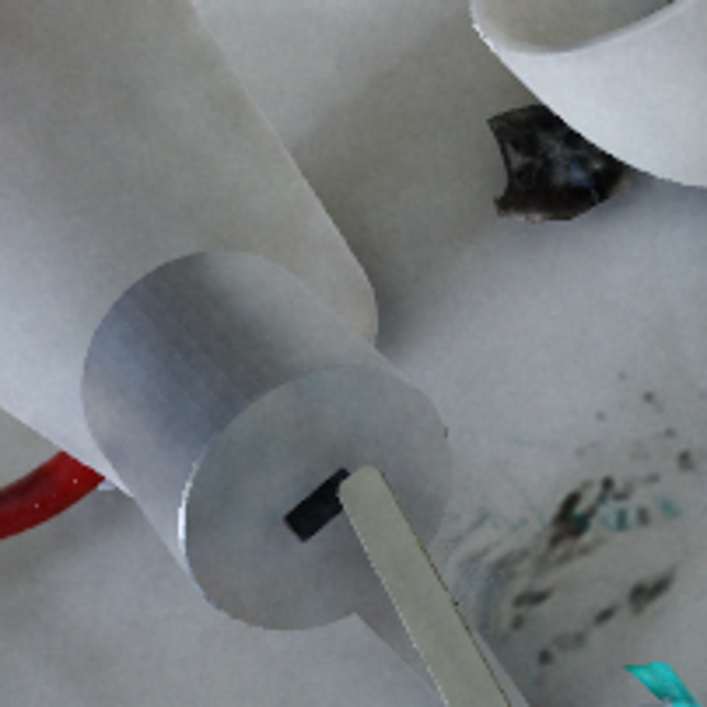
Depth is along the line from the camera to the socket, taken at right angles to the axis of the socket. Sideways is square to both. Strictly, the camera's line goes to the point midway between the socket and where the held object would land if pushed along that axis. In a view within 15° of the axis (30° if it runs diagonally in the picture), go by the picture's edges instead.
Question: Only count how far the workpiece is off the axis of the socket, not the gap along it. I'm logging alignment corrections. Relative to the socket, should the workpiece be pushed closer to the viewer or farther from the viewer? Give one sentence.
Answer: It should be pushed farther from the viewer.

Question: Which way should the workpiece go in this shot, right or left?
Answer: It should go left.

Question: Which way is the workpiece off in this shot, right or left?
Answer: It's off to the right.

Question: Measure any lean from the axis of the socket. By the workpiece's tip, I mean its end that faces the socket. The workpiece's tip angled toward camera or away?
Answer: toward

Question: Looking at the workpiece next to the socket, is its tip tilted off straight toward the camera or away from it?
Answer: Its tip is tilted off toward the camera.

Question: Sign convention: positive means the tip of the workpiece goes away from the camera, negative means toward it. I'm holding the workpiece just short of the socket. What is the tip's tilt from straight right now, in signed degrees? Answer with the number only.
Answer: -12

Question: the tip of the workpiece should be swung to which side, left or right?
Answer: left

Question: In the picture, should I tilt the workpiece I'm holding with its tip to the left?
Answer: Yes
